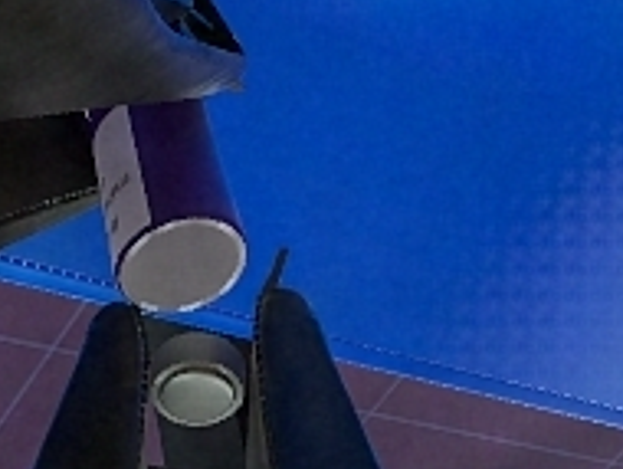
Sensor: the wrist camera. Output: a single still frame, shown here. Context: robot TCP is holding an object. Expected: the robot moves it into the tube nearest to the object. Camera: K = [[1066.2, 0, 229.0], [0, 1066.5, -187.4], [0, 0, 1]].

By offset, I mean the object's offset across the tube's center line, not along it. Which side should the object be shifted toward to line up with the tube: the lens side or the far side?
the lens side
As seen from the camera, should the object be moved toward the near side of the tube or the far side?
near
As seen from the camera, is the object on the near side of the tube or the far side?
far
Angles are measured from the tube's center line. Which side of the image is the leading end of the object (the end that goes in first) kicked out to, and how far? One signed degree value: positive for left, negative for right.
-11°
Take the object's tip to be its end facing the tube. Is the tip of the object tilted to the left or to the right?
The tip is tilted to the right.
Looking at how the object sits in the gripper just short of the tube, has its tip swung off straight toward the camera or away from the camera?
Its tip has swung 6° away from the camera.
